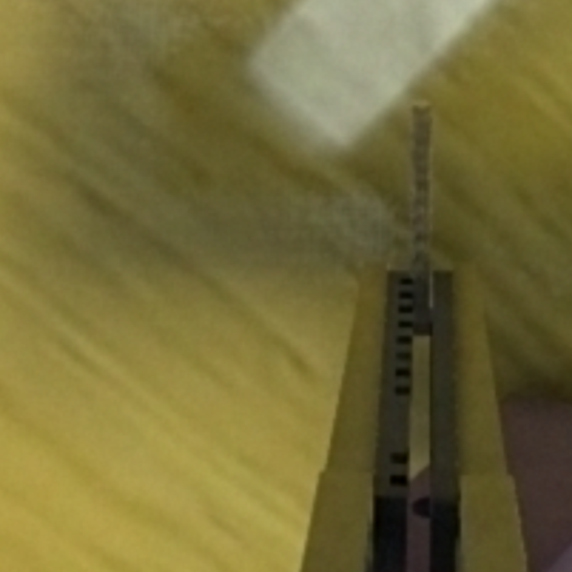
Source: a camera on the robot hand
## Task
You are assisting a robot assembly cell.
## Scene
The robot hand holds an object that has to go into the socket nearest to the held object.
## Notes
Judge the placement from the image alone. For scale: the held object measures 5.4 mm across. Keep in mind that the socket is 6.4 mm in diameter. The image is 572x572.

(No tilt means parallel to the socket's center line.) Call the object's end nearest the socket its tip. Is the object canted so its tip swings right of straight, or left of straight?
Left
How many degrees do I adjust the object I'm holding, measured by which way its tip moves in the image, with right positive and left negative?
4°
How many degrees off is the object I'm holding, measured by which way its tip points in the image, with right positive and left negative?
-4°
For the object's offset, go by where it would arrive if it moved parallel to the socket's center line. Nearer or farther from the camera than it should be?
farther
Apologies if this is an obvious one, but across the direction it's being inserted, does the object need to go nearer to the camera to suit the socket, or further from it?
nearer
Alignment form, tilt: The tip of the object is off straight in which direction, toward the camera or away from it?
The tip is off straight by 7° away from the camera.
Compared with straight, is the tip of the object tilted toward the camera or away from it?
The tip is tilted 7° away from the camera.
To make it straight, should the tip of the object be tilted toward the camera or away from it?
The tip should be tilted 7° toward the camera.
